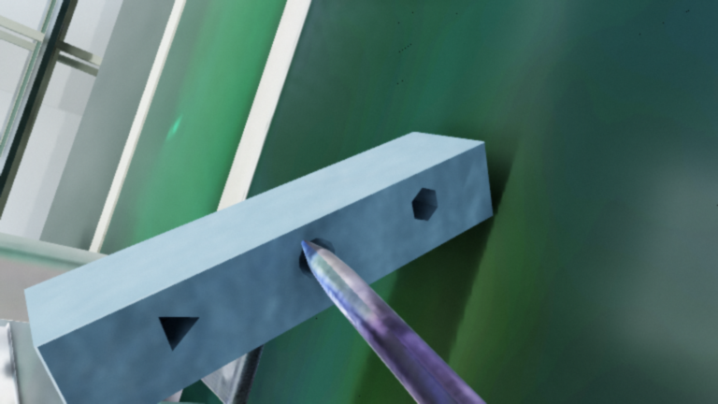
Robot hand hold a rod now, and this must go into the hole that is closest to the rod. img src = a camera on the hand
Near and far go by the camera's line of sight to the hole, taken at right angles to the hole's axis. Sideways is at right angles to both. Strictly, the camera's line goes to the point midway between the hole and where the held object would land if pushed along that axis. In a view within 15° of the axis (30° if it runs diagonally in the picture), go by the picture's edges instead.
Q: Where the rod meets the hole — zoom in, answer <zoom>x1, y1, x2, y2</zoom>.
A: <zoom>230, 170, 370, 310</zoom>
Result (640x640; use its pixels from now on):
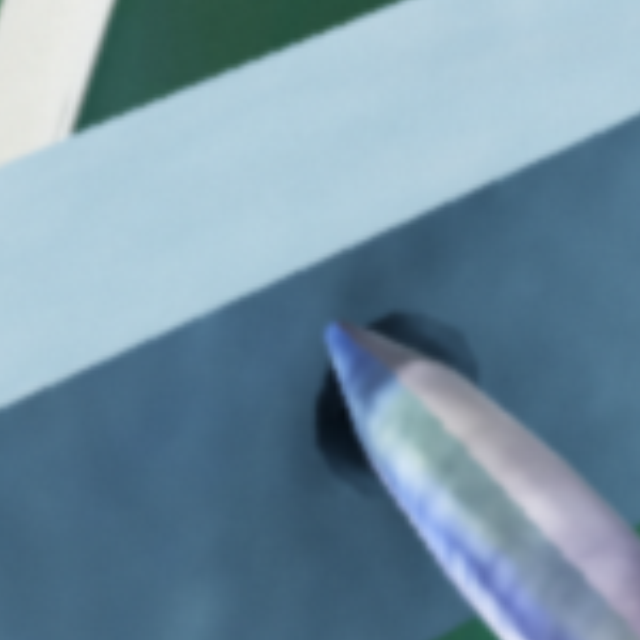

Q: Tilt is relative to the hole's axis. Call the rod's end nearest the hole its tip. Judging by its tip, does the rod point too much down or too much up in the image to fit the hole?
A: up

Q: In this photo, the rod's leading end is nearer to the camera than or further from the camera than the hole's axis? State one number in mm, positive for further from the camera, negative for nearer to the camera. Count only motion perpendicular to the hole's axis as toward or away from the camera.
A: -8.3

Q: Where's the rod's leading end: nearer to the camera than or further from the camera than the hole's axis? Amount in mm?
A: 8.3 mm nearer

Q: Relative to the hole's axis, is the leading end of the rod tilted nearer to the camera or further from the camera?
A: Further

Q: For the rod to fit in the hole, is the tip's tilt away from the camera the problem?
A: Yes
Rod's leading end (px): (339, 334)
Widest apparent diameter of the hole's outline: 193 px
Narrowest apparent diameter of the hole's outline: 155 px
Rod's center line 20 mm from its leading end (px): (471, 479)
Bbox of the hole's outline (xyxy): [316, 311, 479, 496]
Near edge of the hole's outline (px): (328, 365)
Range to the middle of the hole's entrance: 15.6 cm
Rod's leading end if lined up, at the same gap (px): (418, 415)
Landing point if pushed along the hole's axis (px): (321, 323)
